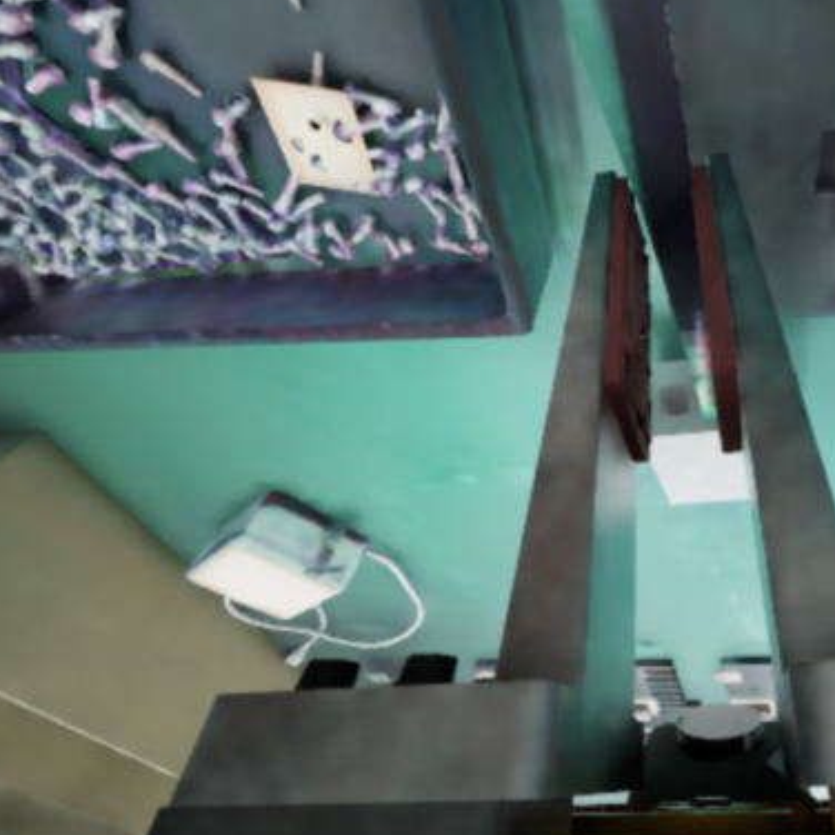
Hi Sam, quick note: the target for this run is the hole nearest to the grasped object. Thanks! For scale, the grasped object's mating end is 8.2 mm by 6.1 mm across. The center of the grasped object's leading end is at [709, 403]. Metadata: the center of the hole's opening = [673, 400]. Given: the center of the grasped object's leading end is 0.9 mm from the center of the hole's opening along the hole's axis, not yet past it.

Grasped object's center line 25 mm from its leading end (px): [699, 350]
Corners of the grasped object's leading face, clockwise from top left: [702, 391], [714, 390], [716, 416], [704, 417]
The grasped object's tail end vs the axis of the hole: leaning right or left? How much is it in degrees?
0°
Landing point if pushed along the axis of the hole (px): [710, 405]
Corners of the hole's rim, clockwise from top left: [660, 386], [686, 383], [688, 414], [660, 416]
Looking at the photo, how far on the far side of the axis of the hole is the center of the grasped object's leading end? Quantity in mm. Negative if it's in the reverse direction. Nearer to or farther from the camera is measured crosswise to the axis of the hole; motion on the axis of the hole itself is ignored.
-4.5
